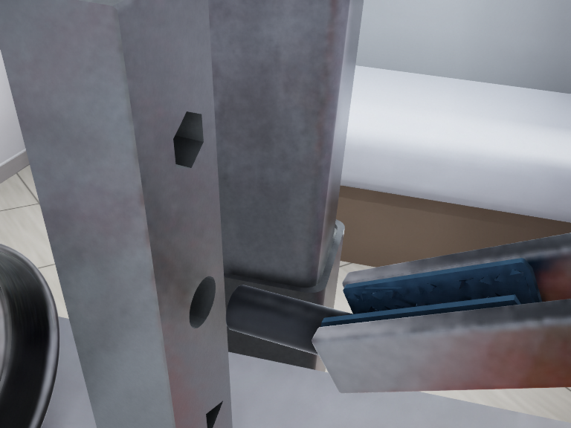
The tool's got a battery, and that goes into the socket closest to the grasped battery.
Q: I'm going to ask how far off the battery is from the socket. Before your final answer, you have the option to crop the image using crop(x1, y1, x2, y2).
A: crop(150, 200, 340, 390)
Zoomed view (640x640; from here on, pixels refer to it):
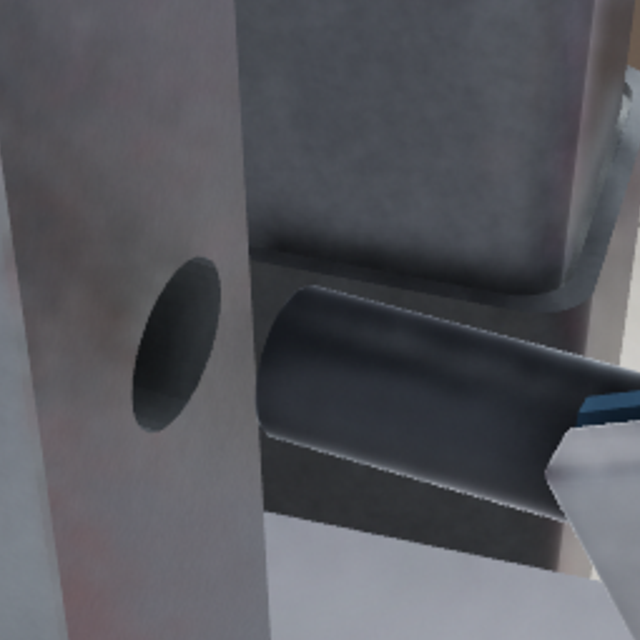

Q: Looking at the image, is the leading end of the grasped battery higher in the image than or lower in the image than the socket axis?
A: Higher

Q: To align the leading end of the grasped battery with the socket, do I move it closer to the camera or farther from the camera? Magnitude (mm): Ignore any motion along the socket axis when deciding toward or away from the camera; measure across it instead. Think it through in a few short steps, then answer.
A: Leading end at (273, 355), socket at (177, 344)
Gap along the axis ≈ 7.4 mm
Pushed straight in, it lands at (201, 333)
Its miss has a component of 19.4 px farther from the camera
Scale that way ≈ 4.19 px/mm
Offset = 19.4 / 4.19 = 4.6 mm
Final answer: Closer, 4.6 mm

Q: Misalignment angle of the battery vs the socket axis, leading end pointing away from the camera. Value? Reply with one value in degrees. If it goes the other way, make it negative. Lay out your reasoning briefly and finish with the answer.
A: If it were straight, the battery would be seen about 70° from end-on
It's seen about 69° from end-on
Its tail end leans 70 - 69 = 1° closer to the camera, so its leading end points farther from the camera
Final answer: 1

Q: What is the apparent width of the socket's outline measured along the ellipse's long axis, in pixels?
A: 184 px

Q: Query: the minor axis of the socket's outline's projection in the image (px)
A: 70 px

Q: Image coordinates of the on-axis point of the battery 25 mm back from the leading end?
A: (531, 427)

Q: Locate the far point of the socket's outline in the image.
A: (210, 354)

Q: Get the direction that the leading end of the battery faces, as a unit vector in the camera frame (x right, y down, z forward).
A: [-0.93, -0.21, 0.31]

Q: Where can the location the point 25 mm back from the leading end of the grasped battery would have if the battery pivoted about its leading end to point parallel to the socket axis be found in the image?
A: (529, 435)
